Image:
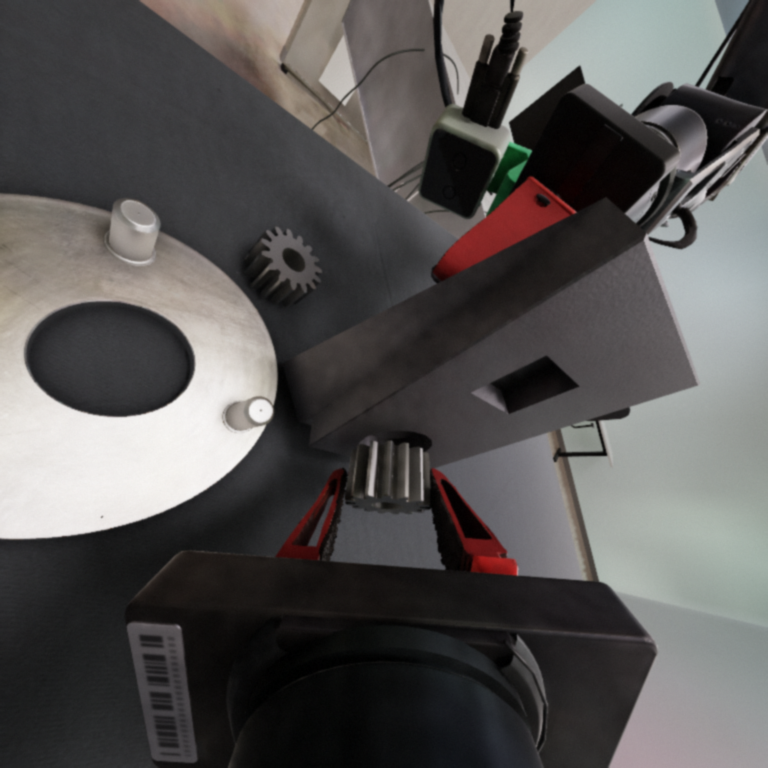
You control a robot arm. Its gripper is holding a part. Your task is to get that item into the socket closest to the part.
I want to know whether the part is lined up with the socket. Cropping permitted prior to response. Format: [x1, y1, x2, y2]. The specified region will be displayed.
[310, 400, 450, 540]
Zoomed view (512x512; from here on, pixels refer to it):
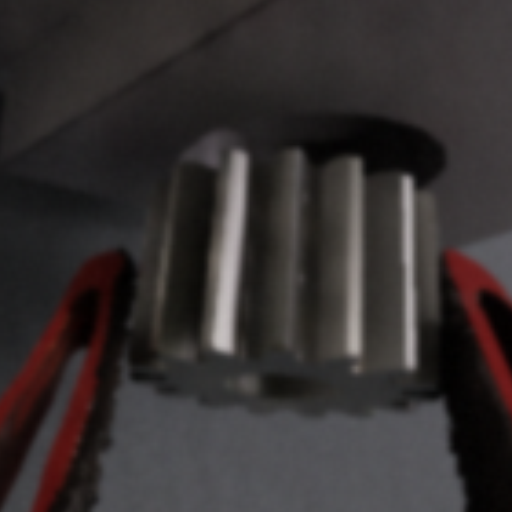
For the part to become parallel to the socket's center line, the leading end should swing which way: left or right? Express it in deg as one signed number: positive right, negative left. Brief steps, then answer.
Leading end at (293, 204)
20 mm back along its center line: (285, 346)
If it were straight, that would be at (297, 347)
The difference has a component of 11.5 px left
At about 7.29 px/mm, that's 11.5 / 7.29 = 1.6 mm
Its rear end leans asin(1.6 / 20) = 5° that way, so its leading end points right
Final answer: -5
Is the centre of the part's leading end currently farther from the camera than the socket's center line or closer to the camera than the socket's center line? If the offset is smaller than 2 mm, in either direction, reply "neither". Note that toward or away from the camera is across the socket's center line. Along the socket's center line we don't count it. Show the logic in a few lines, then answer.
Leading end at (293, 204), socket at (313, 167)
Gap along the axis ≈ 9.3 mm
Pushed straight in, it lands at (291, 146)
Its miss has a component of 22.0 px closer to the camera
Scale that way ≈ 2.38 px/mm
Offset = 22.0 / 2.38 = 9.2 mm
Final answer: closer
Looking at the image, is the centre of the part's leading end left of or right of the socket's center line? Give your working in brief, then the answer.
Leading end at (293, 204), socket at (313, 167)
Gap along the axis ≈ 9.3 mm
Pushed straight in, it lands at (291, 146)
Its miss has a component of 21.2 px left
Scale that way ≈ 6.32 px/mm
Offset = 21.2 / 6.32 = 3.4 mm
Final answer: left
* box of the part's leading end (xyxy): [152, 146, 436, 251]
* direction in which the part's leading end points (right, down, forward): [0.06, -0.81, 0.58]
